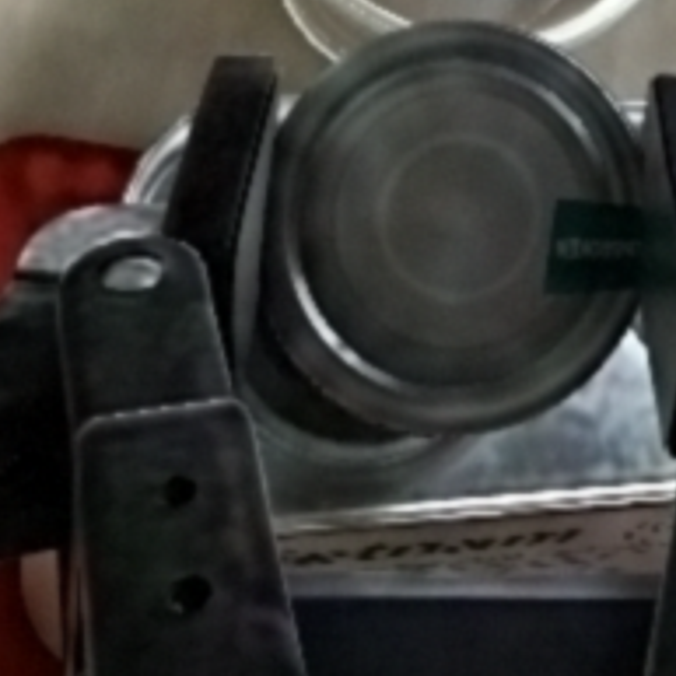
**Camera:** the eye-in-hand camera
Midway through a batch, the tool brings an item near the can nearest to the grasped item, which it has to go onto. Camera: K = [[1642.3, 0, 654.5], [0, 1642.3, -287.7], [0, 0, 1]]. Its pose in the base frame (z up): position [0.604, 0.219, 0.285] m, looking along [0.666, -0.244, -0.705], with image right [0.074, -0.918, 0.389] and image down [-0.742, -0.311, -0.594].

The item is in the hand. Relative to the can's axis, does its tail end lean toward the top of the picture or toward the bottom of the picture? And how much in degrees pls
14° down

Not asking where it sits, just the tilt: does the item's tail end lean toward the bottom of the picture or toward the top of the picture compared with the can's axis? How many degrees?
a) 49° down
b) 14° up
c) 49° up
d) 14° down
d

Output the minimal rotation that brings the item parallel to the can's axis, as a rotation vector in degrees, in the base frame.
[9, 15, 0]

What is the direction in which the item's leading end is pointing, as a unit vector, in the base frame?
[0.26, -0.16, -0.95]

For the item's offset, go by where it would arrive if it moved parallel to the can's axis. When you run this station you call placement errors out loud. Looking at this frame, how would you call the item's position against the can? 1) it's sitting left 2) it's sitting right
1

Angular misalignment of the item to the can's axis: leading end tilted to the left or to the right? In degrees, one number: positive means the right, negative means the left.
10

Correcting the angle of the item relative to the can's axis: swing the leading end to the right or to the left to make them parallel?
left

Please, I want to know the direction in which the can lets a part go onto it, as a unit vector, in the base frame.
[0.00, 0.00, -1.00]

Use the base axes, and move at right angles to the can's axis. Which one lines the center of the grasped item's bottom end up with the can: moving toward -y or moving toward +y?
-y

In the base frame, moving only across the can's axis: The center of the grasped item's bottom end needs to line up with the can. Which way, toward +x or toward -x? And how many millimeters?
10.8 mm +x

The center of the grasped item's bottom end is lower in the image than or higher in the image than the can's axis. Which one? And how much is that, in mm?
10.6 mm lower

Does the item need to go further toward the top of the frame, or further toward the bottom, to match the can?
Further toward the top
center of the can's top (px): (380, 270)
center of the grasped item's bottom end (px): (449, 232)
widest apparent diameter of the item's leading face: 394 px
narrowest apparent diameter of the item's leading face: 375 px
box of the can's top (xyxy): [238, 137, 512, 416]
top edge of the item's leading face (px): (468, 46)
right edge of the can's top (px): (514, 290)
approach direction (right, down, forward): [-0.39, 0.59, 0.70]
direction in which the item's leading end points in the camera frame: [-0.21, 0.42, 0.88]
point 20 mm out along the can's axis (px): (422, 214)
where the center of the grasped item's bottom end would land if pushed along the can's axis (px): (355, 347)
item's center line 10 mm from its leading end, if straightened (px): (476, 198)
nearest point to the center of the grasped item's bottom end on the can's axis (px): (473, 148)
